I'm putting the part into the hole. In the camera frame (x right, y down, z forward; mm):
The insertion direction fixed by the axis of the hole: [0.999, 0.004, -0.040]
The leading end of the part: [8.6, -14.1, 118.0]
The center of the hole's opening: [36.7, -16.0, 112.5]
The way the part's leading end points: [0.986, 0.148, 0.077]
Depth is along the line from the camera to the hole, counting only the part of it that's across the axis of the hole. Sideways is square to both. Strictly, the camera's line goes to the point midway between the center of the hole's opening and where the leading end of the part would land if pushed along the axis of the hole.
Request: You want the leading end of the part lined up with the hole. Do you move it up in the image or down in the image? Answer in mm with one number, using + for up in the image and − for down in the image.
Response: 3

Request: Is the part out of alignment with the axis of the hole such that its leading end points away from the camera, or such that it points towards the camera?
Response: away

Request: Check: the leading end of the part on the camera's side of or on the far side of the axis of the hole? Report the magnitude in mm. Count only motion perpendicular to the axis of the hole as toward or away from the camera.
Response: far side, 4 mm

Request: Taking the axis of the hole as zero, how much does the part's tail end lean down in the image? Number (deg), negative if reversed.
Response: -9
